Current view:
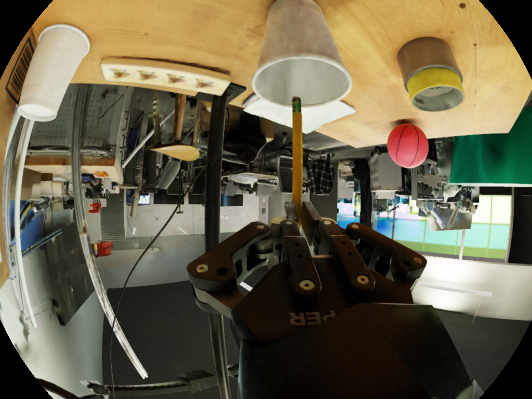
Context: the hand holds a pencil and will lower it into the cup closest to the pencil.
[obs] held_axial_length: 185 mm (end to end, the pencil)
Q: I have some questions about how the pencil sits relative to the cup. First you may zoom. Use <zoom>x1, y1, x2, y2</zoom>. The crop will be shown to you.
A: <zoom>220, 0, 380, 160</zoom>
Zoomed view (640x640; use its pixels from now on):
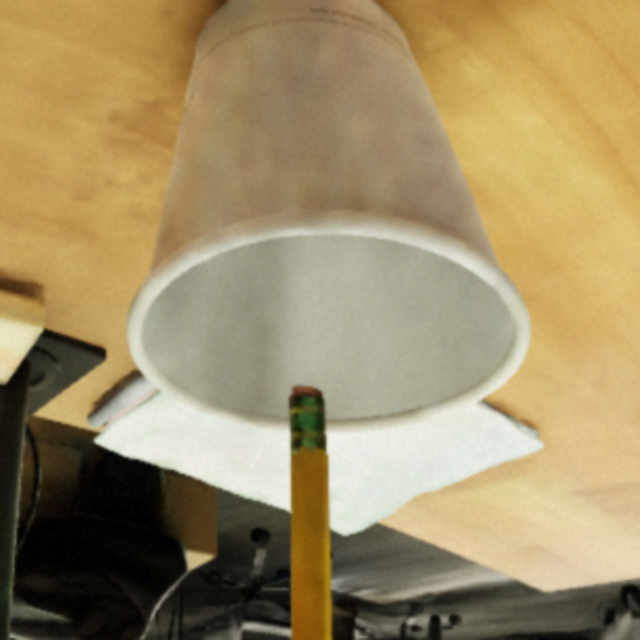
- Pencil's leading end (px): (306, 386)
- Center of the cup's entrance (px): (329, 350)
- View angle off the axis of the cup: 58°
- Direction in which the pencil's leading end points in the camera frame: [0.02, -1.00, 0.01]

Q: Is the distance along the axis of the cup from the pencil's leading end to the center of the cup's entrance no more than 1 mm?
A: Yes
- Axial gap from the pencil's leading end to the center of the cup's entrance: 0 mm
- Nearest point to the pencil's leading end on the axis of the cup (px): (329, 350)
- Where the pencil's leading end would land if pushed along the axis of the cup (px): (306, 386)

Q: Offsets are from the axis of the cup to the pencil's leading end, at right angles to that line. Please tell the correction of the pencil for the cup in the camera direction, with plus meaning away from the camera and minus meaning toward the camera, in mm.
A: -17 mm

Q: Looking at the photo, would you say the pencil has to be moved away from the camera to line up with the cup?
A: No
